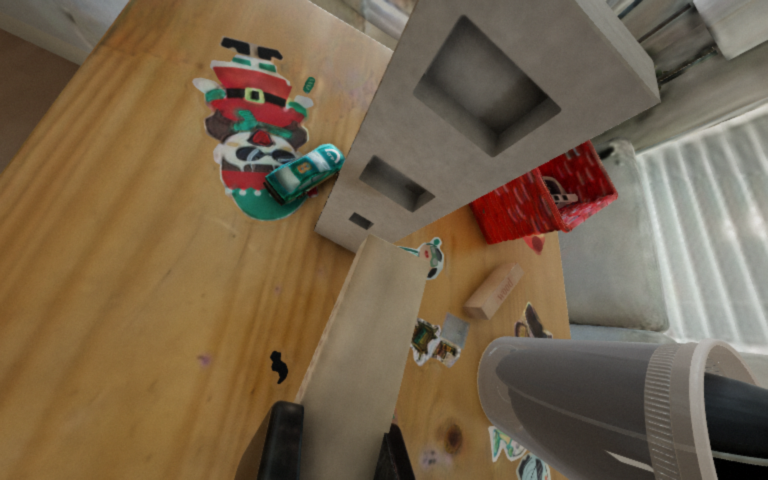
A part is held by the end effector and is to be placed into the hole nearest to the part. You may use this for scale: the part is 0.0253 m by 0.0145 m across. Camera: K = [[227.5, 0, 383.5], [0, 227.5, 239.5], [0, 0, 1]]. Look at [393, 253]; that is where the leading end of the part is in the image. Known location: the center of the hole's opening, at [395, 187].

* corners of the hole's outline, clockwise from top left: [373, 153], [436, 196], [412, 213], [358, 178]
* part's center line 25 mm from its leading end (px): [372, 317]
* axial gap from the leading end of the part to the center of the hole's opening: 27.5 mm
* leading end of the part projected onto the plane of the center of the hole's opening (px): [416, 198]
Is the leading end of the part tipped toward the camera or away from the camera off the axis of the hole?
away
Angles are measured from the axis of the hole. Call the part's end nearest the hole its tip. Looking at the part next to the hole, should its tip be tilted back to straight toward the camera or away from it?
Its tip should be tilted back toward the camera.
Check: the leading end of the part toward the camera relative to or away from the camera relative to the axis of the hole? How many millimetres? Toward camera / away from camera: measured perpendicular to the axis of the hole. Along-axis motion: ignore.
away, 1.8 mm
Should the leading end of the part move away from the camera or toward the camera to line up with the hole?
toward
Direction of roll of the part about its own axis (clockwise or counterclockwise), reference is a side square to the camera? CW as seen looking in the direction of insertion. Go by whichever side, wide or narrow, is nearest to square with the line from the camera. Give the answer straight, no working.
clockwise
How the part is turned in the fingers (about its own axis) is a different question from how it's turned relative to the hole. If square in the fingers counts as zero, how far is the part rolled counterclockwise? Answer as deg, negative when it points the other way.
+11
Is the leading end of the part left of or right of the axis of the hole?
right
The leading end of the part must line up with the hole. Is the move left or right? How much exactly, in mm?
left, 10.2 mm
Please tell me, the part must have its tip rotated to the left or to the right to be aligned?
To the right.
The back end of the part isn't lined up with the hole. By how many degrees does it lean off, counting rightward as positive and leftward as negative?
+3°
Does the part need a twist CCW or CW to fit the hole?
It needs a 5° twist CW.
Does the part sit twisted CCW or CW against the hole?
It sits twisted 5° CCW.
